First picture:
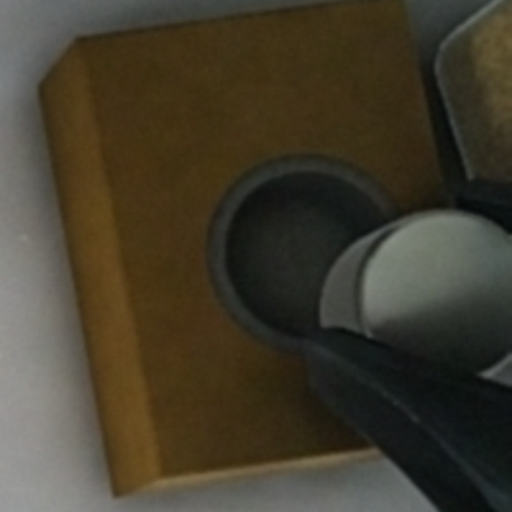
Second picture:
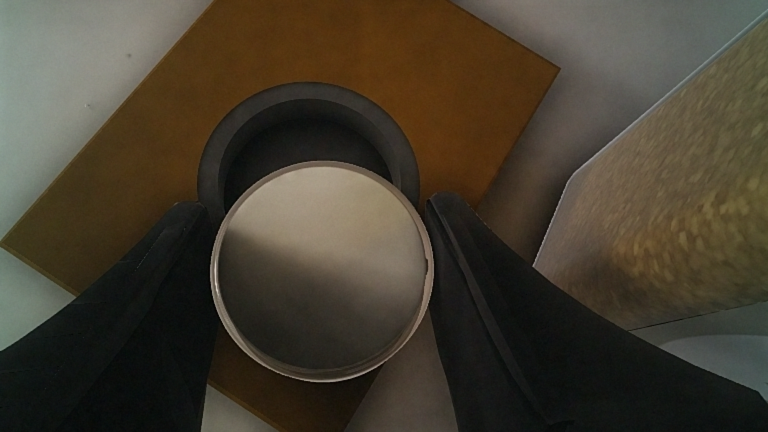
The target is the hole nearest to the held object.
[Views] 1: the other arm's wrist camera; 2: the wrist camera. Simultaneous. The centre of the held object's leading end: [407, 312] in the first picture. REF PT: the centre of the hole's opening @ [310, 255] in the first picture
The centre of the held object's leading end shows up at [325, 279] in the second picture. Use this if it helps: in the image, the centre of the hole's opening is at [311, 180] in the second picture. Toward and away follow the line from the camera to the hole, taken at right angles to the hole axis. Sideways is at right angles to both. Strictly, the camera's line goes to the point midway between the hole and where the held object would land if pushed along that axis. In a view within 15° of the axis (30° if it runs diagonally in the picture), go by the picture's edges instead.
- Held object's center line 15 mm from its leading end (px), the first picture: [443, 298]
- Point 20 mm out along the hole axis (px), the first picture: [355, 227]
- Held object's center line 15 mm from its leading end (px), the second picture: [323, 265]
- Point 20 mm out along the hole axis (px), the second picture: [312, 144]
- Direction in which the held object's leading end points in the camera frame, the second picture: [-0.06, 0.27, 0.96]
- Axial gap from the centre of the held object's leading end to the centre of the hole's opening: 7 mm
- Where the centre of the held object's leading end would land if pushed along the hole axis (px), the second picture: [324, 286]
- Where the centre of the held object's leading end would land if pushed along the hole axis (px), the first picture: [391, 320]

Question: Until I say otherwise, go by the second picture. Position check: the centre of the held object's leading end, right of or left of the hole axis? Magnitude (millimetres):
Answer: Right, 5 mm

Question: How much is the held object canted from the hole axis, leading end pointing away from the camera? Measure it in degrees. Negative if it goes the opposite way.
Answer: 2

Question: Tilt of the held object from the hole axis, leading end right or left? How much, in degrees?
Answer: Right, 4°

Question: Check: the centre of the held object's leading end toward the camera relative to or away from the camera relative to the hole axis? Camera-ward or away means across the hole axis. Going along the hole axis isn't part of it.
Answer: Toward

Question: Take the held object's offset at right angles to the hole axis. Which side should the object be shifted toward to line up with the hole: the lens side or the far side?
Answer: the far side
